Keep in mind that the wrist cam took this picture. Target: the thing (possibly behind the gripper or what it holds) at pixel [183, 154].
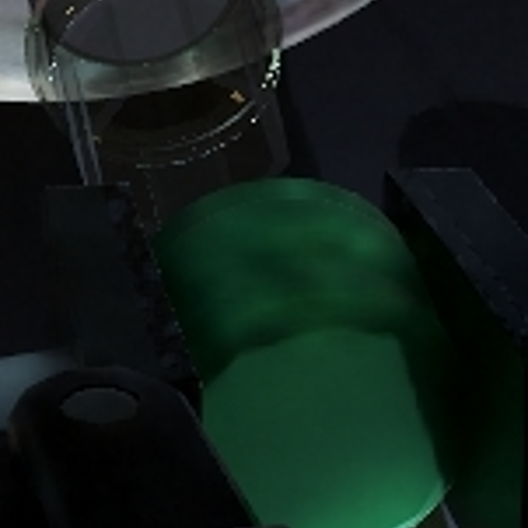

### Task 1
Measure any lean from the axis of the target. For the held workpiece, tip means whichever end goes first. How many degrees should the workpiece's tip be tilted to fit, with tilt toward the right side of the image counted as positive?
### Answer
2°

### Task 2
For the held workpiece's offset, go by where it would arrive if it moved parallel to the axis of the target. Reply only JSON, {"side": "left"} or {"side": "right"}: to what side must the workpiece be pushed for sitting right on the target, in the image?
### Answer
{"side": "left"}

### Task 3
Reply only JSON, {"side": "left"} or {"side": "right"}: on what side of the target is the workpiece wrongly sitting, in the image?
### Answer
{"side": "right"}

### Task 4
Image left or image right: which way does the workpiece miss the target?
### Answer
Image right

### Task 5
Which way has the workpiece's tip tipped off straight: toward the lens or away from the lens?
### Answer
Away from the lens, by 5°.

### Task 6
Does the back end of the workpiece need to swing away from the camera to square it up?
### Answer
Yes

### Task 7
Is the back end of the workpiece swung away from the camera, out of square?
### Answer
No

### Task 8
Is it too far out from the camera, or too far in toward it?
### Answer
Too far out from the camera, 1 mm.

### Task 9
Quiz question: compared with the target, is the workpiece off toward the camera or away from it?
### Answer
Away from it

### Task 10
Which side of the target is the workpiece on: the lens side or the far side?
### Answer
the far side
